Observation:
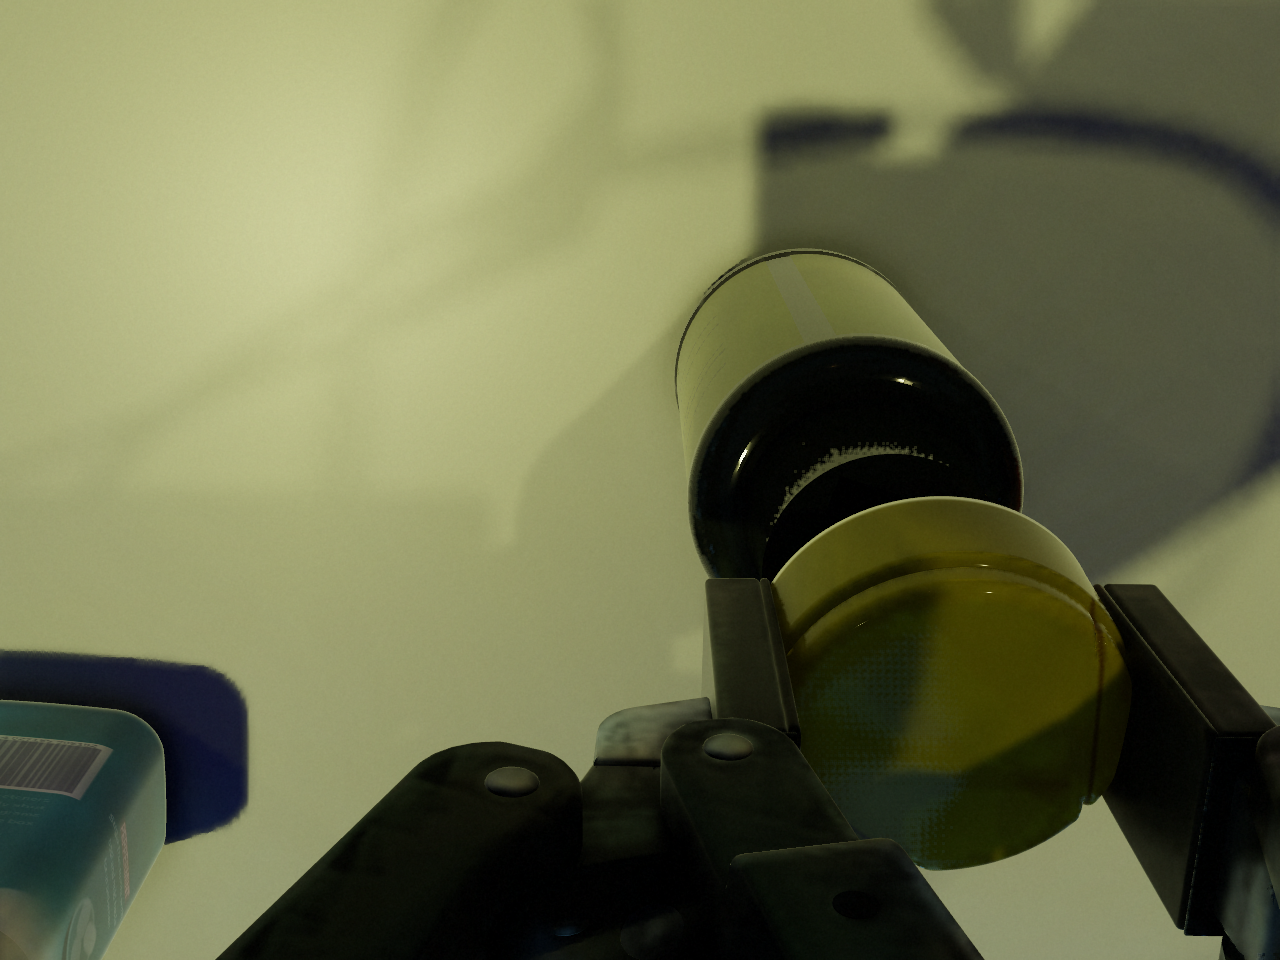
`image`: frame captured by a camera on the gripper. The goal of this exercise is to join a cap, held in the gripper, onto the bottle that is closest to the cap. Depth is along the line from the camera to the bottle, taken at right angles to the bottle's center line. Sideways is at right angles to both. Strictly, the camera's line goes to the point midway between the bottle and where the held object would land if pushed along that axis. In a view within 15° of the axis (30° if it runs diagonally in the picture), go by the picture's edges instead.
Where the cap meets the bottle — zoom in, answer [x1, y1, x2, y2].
[620, 240, 1280, 900]
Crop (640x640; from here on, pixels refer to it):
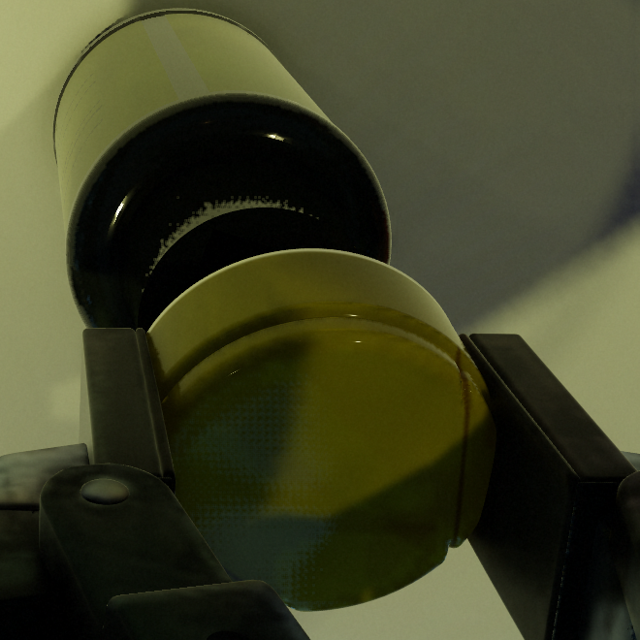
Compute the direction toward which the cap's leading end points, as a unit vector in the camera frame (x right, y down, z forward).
[-0.01, -0.49, 0.87]
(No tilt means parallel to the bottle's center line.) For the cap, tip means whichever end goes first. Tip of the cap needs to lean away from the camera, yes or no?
Yes
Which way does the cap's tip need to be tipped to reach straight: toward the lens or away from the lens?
Away from the lens, by 10°.
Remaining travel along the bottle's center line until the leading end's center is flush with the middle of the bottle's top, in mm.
23 mm
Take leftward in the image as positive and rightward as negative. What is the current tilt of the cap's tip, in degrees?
-4°
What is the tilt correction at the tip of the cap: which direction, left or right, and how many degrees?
Left, 4°
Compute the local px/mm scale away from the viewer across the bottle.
6.8
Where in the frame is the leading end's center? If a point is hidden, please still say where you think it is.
(293, 392)
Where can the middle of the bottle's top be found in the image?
(257, 321)
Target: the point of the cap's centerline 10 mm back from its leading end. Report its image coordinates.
(309, 444)
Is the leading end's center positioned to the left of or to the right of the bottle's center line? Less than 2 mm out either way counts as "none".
none
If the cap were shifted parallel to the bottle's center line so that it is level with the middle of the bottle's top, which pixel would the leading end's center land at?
(261, 318)
